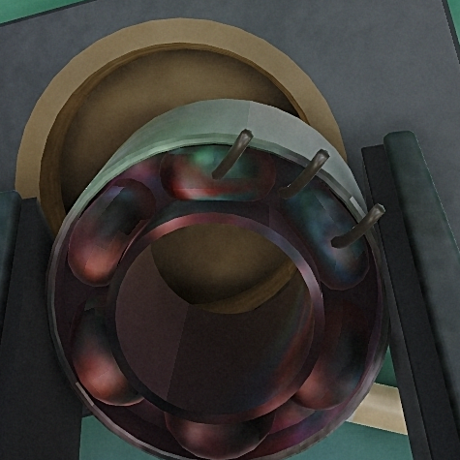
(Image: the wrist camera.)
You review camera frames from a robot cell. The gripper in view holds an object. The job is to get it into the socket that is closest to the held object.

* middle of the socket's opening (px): (180, 185)
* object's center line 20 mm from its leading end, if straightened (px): (225, 256)

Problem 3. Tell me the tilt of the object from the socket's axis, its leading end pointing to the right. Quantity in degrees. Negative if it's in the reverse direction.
1.9
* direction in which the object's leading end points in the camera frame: [0.08, -0.12, 0.99]
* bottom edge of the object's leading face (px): (228, 370)
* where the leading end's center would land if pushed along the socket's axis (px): (227, 228)

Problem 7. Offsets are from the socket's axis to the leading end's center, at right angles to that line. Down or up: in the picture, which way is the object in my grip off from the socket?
down

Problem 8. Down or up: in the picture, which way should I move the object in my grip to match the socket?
up
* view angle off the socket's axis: 5.8 degrees
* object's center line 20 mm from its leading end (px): (220, 276)

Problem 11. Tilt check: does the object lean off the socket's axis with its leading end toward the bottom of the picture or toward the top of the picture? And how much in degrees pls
8.3 degrees up

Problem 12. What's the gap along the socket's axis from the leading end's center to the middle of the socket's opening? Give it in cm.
Unclear from nearly end-on: about 0.00 to 1.60 cm. A side view would help.
